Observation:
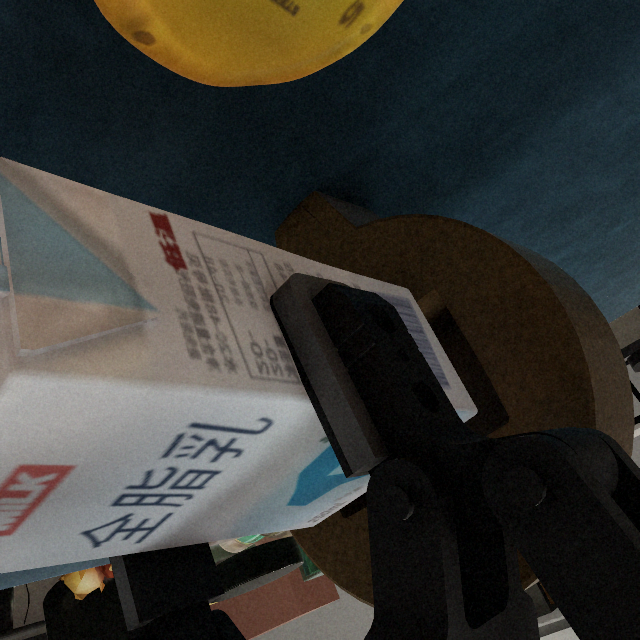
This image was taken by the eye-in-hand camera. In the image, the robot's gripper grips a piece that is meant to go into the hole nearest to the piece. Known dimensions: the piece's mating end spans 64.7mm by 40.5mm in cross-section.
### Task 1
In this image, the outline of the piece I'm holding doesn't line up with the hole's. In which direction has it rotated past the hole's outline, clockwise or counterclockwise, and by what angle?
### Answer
Counterclockwise, 3°.
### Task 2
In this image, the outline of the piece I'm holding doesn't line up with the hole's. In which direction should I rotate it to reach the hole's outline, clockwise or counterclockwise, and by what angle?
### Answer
Clockwise, 3°.
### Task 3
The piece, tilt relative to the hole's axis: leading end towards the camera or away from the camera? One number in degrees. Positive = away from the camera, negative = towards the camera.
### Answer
-1
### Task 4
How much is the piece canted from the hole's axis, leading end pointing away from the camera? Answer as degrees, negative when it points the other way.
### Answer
-1
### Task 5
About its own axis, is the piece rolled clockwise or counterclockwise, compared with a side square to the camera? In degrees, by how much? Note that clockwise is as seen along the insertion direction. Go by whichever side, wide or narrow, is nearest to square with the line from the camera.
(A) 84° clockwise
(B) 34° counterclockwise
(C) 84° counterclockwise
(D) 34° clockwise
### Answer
B
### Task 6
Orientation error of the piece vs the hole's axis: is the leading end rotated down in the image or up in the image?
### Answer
down
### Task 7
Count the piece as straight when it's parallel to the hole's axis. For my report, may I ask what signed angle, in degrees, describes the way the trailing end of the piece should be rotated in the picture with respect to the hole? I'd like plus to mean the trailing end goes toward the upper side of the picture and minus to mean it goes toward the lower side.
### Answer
-4°
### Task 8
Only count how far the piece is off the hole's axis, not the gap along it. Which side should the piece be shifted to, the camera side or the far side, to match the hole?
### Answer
The far side, 6.3 mm.
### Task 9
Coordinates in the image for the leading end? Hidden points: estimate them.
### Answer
(360, 411)
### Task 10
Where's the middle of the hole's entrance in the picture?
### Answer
(387, 409)
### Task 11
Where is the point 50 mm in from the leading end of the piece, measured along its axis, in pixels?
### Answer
(218, 402)
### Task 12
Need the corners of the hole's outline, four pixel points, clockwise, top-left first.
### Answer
(292, 399), (436, 286), (514, 422), (342, 521)
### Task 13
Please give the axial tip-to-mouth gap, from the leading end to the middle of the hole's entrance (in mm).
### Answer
22.0 mm
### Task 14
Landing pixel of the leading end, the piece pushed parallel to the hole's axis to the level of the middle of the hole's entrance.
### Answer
(403, 408)
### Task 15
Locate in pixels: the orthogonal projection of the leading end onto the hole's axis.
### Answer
(343, 412)
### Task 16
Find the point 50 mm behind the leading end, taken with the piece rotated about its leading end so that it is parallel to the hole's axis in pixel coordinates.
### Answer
(220, 420)
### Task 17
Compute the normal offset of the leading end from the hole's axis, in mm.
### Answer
6.3 mm
